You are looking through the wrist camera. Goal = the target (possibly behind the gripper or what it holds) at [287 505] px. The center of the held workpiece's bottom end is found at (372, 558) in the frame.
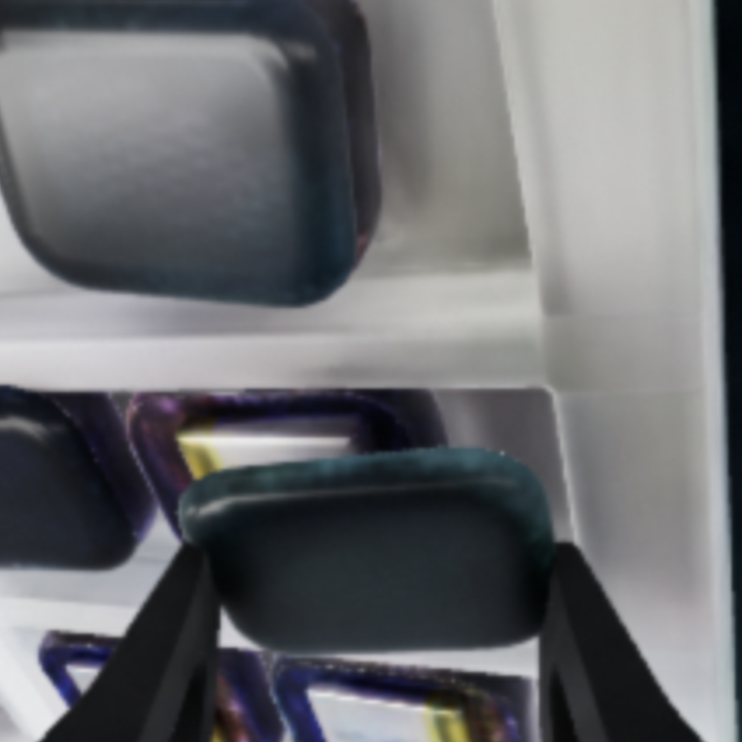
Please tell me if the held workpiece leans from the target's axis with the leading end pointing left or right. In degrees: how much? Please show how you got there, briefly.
Leading end at (372, 558)
10 mm back along its center line: (365, 621)
If it were straight, that would be at (349, 615)
The difference has a component of 17.9 px right
At about 8.09 px/mm, that's 17.9 / 8.09 = 2.2 mm
Its back end leans asin(2.2 / 10) = 13° that way, so its leading end points left
=> Left, 13°
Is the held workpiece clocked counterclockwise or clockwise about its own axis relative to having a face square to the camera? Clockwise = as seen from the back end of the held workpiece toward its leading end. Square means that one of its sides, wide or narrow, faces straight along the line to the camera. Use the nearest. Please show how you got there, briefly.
Across its leading end, its midline runs from (205, 569) to (556, 546)
Square to the camera, that would run from (196, 539) to (553, 578)
So it's rolled about 16° counterclockwise
=> Counterclockwise
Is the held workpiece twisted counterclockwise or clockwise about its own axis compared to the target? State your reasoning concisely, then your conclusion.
Across its leading end, its midline runs from (205, 569) to (556, 546)
Matched to the target, that would run from (208, 575) to (555, 540)
So it's rolled about 3° clockwise
=> Clockwise
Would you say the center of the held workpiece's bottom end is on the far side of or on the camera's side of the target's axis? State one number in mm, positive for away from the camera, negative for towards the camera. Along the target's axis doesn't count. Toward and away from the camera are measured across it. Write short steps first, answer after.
Leading end at (372, 558), target at (287, 505)
Gap along the axis ≈ 12.6 mm
Pushed straight on, it lands at (399, 493)
Its miss has a component of 58.7 px towards the camera
Scale that way ≈ 4.81 px/mm
Offset = 58.7 / 4.81 = 12.2 mm
=> -12.2
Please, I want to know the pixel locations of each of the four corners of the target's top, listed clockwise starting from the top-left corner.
(168, 434), (356, 432), (401, 575), (228, 566)
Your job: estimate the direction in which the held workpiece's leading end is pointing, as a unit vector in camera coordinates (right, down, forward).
[0.13, -0.79, 0.60]
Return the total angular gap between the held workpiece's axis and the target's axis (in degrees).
13°
